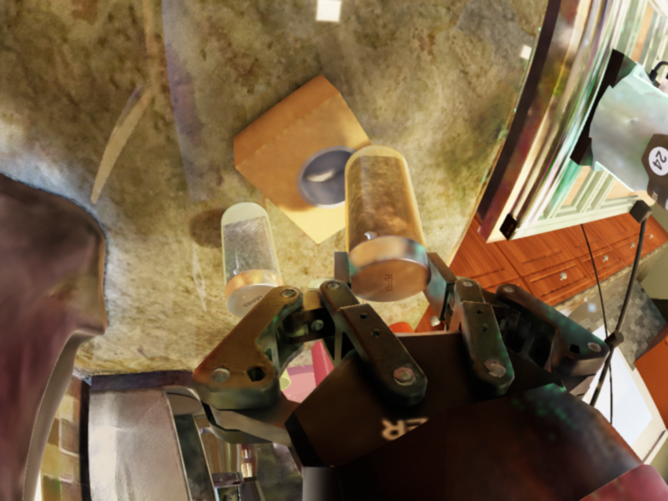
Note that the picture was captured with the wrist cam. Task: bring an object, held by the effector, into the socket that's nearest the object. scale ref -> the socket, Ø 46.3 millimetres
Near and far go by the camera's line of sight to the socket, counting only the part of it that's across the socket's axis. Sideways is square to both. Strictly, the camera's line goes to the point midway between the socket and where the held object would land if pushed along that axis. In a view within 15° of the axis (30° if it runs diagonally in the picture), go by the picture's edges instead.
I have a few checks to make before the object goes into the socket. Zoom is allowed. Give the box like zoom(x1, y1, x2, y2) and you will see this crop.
zoom(300, 70, 610, 380)
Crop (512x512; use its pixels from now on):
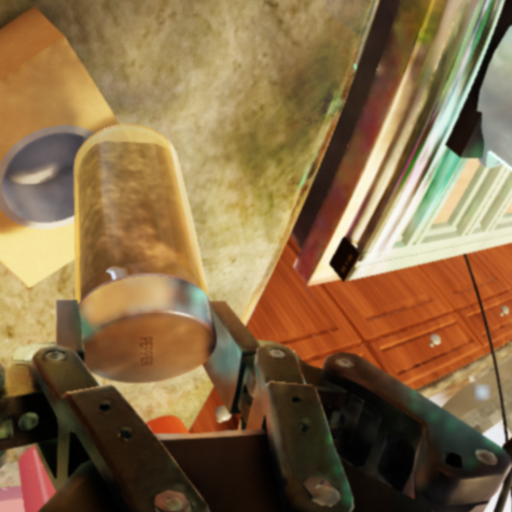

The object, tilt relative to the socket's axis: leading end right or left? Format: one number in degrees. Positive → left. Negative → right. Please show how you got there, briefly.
Leading end at (125, 163)
50 mm back along its center line: (136, 251)
If it were straight, that would be at (178, 238)
The difference has a component of 42.3 px left
At about 2.78 px/mm, that's 42.3 / 2.78 = 15.2 mm
Its tail end leans asin(15.2 / 50) = 18° that way, so its leading end points right
Answer: -18

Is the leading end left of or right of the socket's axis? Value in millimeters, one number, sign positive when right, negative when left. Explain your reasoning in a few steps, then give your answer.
Leading end at (125, 163), socket at (55, 180)
Gap along the axis ≈ 6.4 mm
Pushed straight in, it lands at (120, 156)
Its miss has a component of 67.9 px right
Scale that way ≈ 2.32 px/mm
Offset = 67.9 / 2.32 = 29.3 mm
Answer: 29.3
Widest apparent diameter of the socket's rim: 108 px
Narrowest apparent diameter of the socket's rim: 85 px
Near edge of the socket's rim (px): (29, 142)
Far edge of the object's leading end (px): (143, 197)
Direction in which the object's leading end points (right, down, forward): [0.02, -0.80, 0.60]
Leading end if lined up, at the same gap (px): (59, 188)
